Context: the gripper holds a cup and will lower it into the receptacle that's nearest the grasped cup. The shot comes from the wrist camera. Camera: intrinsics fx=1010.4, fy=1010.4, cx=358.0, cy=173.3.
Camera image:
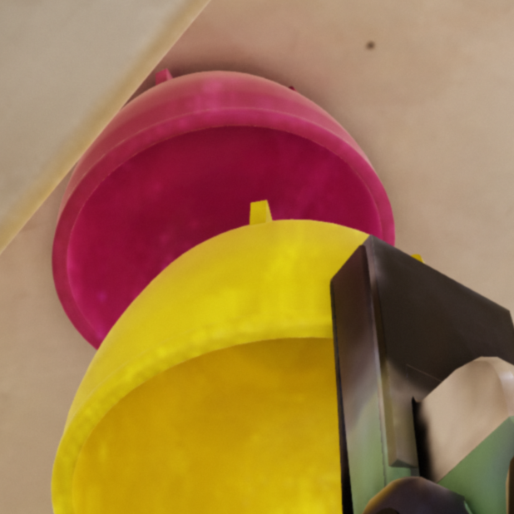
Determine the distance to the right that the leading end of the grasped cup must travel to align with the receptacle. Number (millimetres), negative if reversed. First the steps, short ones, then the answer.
Leading end at (289,316), receptacle at (230,262)
Gap along the axis ≈ 23.2 mm
Pushed straight in, it lands at (268,227)
Its miss has a component of 44.6 px to the right
Scale that way ≈ 5.89 px/mm
Offset = 44.6 / 5.89 = 7.6 mm
So: -7.6

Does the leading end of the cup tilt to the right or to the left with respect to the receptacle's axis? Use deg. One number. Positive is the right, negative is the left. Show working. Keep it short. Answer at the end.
Leading end at (289,316)
30 mm back along its center line: (296,474)
If it were straight, that would be at (326,471)
The difference has a component of 30.5 px to the left
At about 7.94 px/mm, that's 30.5 / 7.94 = 3.8 mm
Its back end leans asin(3.8 / 30) = 7° that way, so its leading end points to the right
So: 7

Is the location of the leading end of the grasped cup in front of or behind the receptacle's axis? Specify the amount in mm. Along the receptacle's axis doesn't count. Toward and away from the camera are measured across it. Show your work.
Leading end at (289,316), receptacle at (230,262)
Gap along the axis ≈ 23.2 mm
Pushed straight in, it lands at (268,227)
Its miss has a component of 26.6 px toward the viewer
Scale that way ≈ 4.65 px/mm
Offset = 26.6 / 4.65 = 5.7 mm
So: In front, 5.7 mm
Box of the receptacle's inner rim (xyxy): [65, 126, 382, 379]
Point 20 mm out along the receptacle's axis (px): (244,341)
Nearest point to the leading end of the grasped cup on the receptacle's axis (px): (246,354)
